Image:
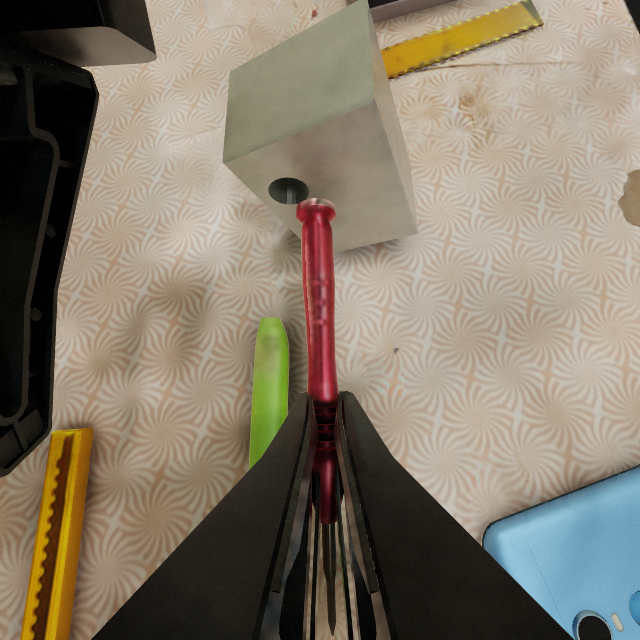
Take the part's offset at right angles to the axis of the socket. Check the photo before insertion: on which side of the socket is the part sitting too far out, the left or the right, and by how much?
The right, 9.3 mm
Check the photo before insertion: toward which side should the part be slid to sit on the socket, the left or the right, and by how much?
The left, 9.3 mm
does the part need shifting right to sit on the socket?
no
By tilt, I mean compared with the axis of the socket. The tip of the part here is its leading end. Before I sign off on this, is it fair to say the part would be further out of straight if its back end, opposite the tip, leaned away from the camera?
Yes
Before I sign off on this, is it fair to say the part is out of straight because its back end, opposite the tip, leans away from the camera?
Yes
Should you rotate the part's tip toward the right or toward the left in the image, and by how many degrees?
Toward the right, 2°
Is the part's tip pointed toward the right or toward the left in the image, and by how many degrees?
Toward the left, 2°
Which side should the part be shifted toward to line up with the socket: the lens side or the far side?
the far side
